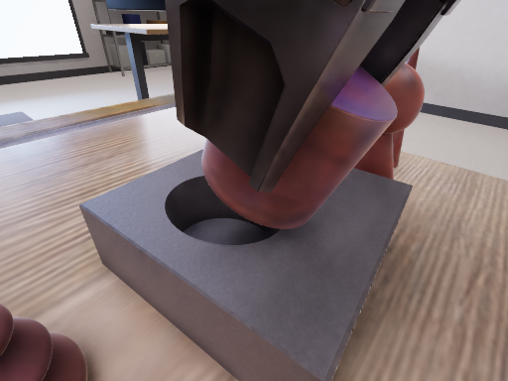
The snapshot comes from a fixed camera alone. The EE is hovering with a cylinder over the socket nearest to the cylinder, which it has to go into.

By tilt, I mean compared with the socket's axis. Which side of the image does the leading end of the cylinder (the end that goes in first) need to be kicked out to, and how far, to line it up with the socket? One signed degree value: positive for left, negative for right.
-18.4°

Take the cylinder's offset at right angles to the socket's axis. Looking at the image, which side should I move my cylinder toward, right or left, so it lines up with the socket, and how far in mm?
Left, 11.5 mm

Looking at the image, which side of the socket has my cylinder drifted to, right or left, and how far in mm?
Right, 11.5 mm

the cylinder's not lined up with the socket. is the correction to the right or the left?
to the left

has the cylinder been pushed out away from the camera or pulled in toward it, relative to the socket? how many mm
pulled in toward the camera, 2.8 mm

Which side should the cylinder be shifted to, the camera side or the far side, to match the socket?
The far side, 2.8 mm.

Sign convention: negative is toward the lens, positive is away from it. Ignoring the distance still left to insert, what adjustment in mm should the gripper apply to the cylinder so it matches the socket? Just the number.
2.8

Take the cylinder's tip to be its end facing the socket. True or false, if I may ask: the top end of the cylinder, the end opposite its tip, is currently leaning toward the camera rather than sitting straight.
True

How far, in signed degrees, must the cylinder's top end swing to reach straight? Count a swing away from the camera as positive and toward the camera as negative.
+15.9°
